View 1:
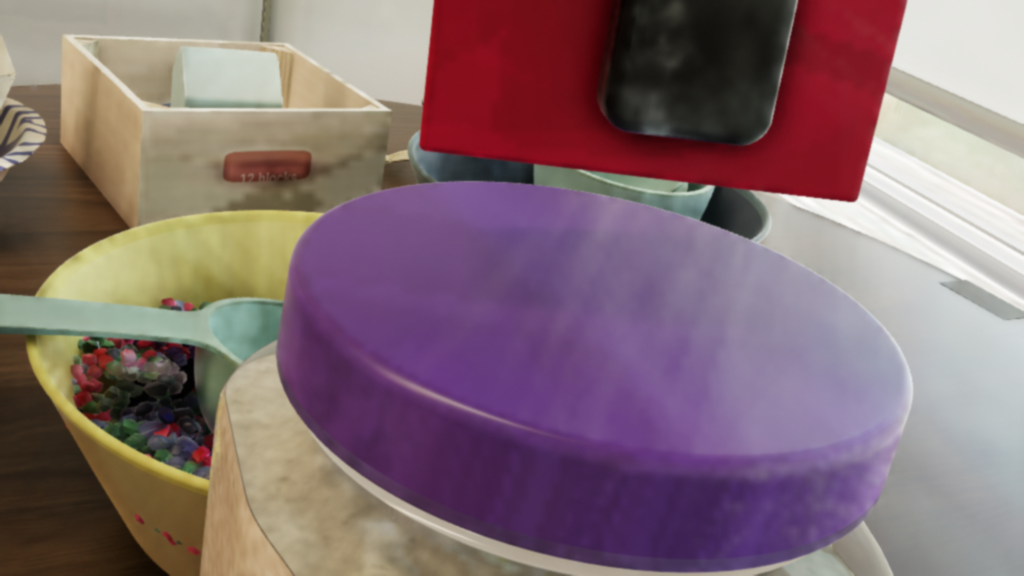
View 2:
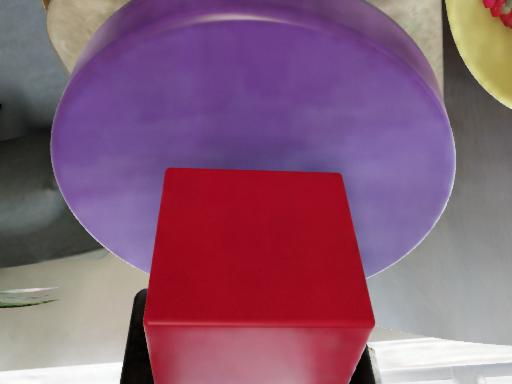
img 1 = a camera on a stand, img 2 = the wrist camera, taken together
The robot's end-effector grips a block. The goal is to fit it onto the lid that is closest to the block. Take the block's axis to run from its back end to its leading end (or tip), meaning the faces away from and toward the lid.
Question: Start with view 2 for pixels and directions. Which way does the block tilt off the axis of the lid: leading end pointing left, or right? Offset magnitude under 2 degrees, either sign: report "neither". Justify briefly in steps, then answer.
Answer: Leading end at (245, 274)
20 mm back along its center line: (247, 368)
If it were straight, that would be at (240, 370)
The difference has a component of 7.7 px right
At about 5.65 px/mm, that's 7.7 / 5.65 = 1.4 mm
Its back end leans asin(1.4 / 20) = 4° that way, so its leading end points left
So: Left

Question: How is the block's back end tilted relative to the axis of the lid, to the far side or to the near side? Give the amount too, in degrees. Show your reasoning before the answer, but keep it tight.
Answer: If it were straight, the block would be seen about 57° from end-on
It's seen about 55° from end-on
Its back end leans 57 - 55 = 2° to the near side, so its leading end points to the far side
So: 2 degrees to the near side

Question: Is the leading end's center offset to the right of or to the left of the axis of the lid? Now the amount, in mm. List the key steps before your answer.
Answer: Leading end at (245, 274), lid at (252, 200)
Gap along the axis ≈ 21.7 mm
Pushed straight on, it lands at (250, 195)
Its miss has a component of 1.8 px left
Scale that way ≈ 4.24 px/mm
Offset = 1.8 / 4.24 = 0.4 mm
So: 0.4 mm left

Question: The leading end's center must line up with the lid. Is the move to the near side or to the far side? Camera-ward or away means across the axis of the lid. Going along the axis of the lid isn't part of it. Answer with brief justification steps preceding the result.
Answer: View 2: leading end at (245, 274), lid at (252, 200)
View 1: leading end at (627, 152), lid at (605, 288)
Let g be the gap along the axis, d the offset away from view 2's camera, and s the offset to the right in view 2
s ≈ -0.4 mm
In view 2 it looks 15.3 mm out along the axis: 0.75 g + 0.66 d = 15.3
In view 1 it looks -1.5 mm across the axis (right is positive): 0.98 d - 0.22 s = -1.5
Solving: g = 21.8 mm, d = -1.6 mm
So: Far side
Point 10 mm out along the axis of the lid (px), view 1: (620, 228)
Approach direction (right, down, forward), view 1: [-0.19, 0.90, 0.40]
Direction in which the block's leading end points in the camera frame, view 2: [-0.03, -0.71, 0.71]
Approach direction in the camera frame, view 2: [0.04, -0.74, 0.67]
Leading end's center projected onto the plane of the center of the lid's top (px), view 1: (594, 287)
